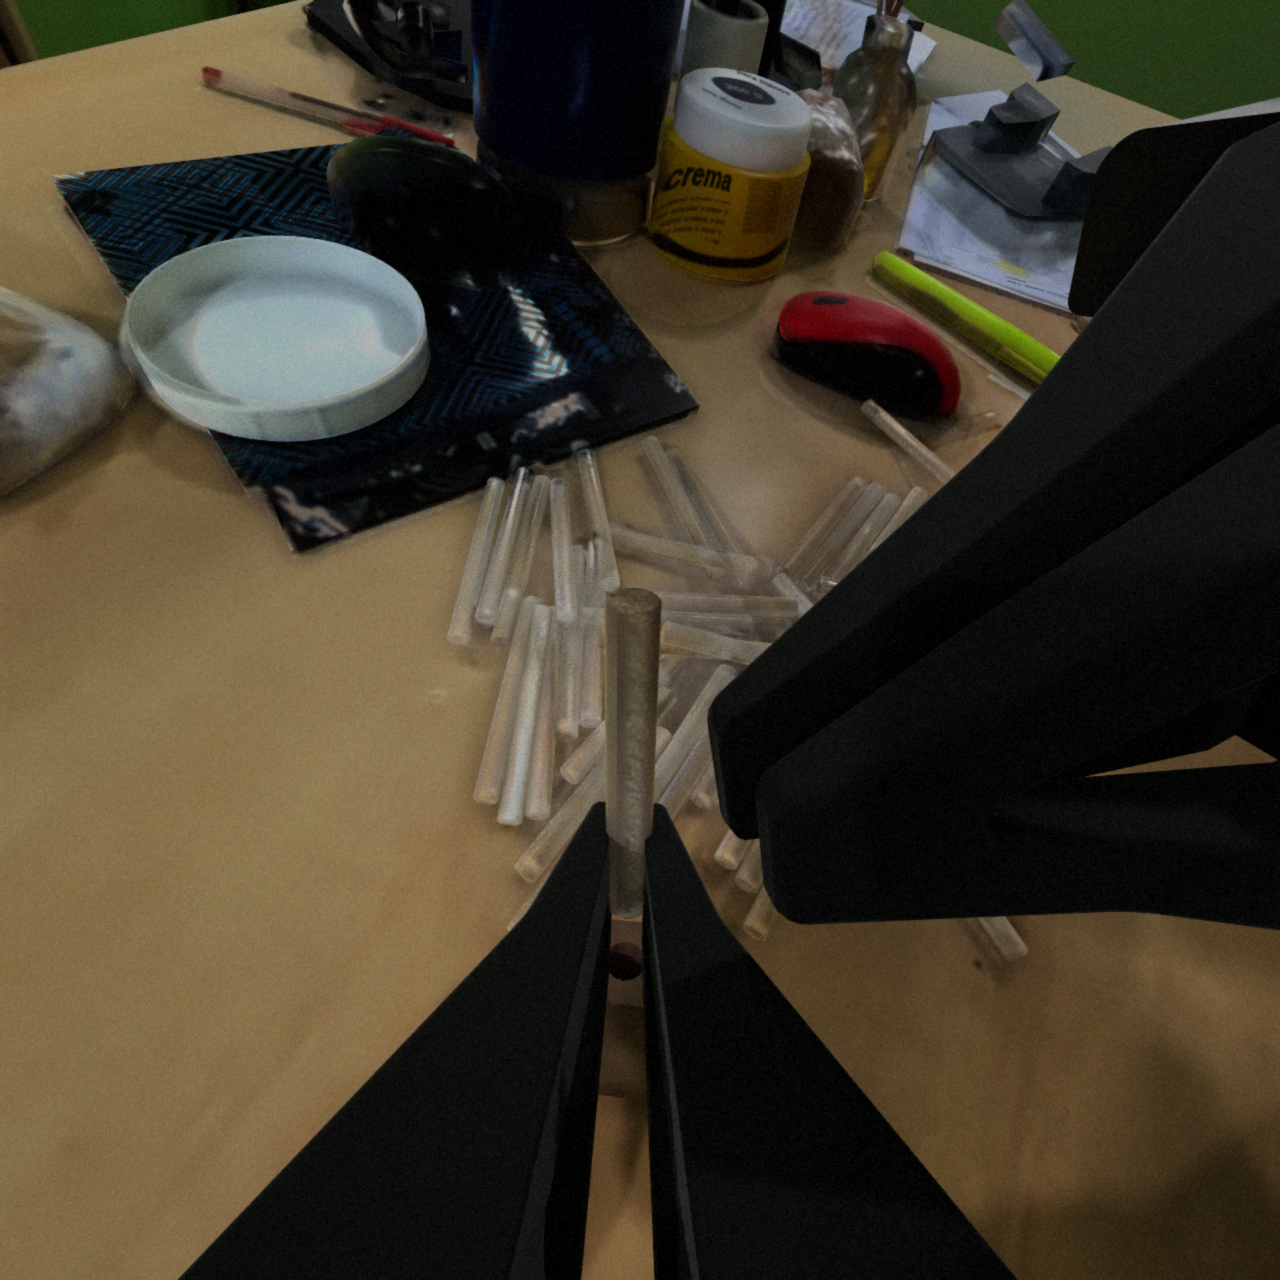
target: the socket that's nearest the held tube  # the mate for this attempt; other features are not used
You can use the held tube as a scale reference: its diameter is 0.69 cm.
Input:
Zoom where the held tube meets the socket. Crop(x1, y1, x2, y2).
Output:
crop(400, 690, 830, 1120)
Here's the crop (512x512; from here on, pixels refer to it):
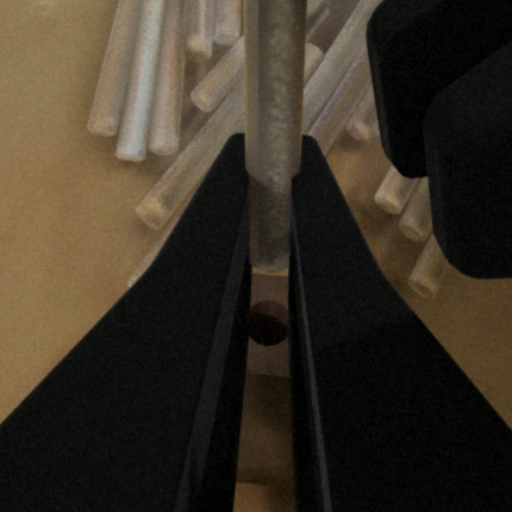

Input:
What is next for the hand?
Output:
Tilt the held tube's rear end 4° toward the camera, pivoting on its leading end. Move the held tube 5.9 mm away from the camera. Then guide it straight in.

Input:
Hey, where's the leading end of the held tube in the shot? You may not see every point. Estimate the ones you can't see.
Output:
[271, 252]

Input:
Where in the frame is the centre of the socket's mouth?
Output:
[268, 322]

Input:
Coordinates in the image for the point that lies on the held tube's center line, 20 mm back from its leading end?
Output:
[273, 141]

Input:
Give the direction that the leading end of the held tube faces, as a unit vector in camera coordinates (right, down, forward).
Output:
[-0.02, 0.87, 0.49]

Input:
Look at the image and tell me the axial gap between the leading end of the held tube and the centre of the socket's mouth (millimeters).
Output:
26.4

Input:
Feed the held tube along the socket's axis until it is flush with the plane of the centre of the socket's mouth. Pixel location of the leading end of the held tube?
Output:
[267, 360]

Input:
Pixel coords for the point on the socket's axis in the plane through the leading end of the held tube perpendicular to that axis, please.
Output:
[272, 215]
